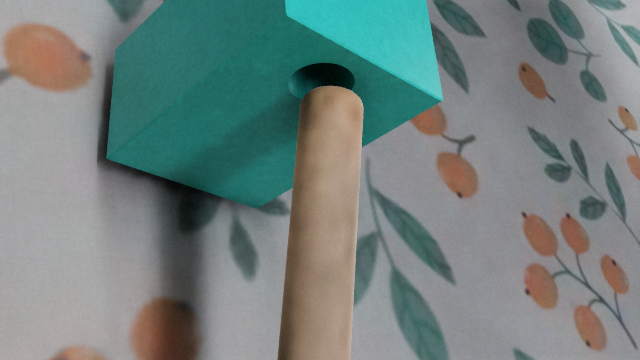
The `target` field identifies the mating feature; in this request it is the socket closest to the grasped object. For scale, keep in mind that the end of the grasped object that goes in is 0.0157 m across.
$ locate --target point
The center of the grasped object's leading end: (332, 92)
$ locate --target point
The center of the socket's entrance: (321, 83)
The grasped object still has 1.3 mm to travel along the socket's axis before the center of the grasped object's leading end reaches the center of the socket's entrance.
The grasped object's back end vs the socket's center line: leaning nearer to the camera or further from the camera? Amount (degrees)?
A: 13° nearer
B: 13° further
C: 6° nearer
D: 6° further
D
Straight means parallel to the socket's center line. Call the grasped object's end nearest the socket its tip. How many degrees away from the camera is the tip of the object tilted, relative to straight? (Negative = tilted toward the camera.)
-6°
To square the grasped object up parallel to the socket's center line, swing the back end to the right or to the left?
right
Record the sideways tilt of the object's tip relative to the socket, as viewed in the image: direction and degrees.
Right, 8°
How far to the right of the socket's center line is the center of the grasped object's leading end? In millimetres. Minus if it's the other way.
2.7
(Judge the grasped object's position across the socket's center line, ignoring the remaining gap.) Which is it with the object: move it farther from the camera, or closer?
Move it closer to the camera, 2.5 mm.
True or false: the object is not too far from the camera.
False
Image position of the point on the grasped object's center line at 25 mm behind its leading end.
(326, 185)
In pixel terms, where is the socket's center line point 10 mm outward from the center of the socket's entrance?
(324, 117)
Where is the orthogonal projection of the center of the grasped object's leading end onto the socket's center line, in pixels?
(321, 87)
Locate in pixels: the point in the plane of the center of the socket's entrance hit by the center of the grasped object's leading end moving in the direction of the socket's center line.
(332, 88)
